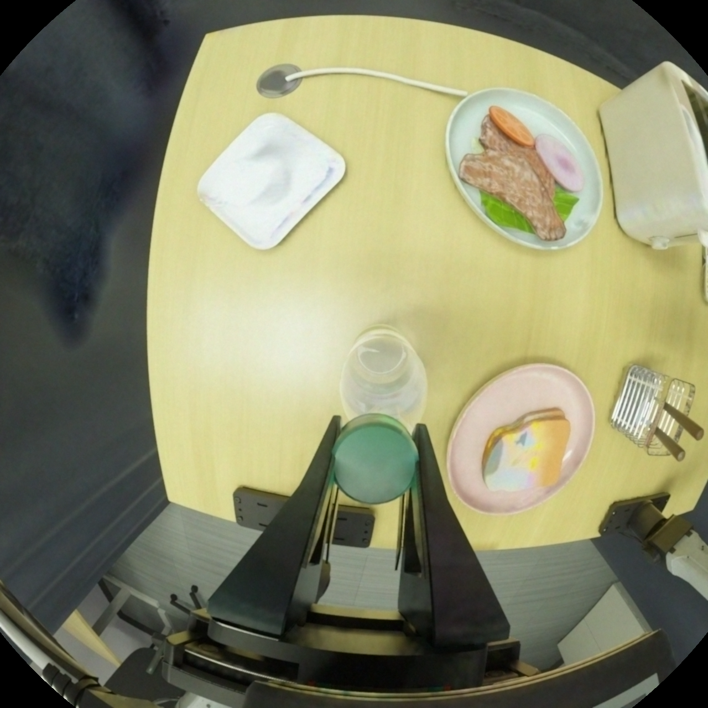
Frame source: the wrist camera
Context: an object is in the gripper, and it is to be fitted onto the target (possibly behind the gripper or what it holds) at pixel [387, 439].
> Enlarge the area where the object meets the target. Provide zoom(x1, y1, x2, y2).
zoom(300, 370, 440, 510)
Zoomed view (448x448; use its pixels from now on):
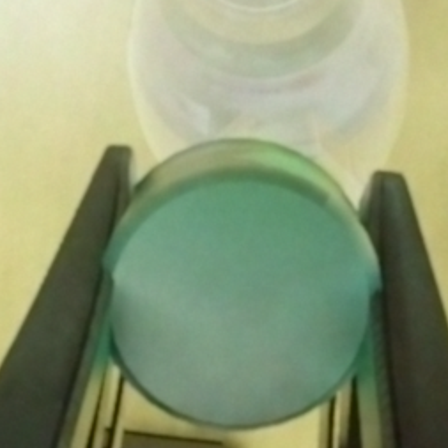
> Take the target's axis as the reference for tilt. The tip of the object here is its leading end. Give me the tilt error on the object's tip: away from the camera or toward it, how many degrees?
Away from the camera, 15.0°
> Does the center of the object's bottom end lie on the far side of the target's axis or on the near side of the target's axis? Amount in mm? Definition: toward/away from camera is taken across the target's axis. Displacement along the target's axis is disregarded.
near side, 3.0 mm
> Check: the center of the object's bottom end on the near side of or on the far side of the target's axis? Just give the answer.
near side
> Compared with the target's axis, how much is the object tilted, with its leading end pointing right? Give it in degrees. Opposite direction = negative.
-2.0
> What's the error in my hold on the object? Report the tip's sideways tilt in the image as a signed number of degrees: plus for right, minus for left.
-2.0°
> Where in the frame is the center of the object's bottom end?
[236, 265]
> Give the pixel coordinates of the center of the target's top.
[281, 222]
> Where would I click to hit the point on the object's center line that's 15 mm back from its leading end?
[239, 298]
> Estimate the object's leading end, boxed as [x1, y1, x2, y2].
[106, 137, 366, 385]
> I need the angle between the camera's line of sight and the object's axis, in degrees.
14.3°
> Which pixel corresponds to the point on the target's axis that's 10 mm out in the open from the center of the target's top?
[283, 256]
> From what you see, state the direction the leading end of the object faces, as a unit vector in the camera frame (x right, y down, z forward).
[0.04, 0.07, 1.00]
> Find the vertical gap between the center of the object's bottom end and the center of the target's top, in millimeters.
17.1 mm
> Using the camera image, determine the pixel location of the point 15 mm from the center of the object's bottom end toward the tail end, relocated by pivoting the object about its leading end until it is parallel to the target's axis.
[235, 331]
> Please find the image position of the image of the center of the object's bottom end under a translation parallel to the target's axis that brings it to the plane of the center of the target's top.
[237, 204]
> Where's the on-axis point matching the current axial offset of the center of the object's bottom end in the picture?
[285, 284]
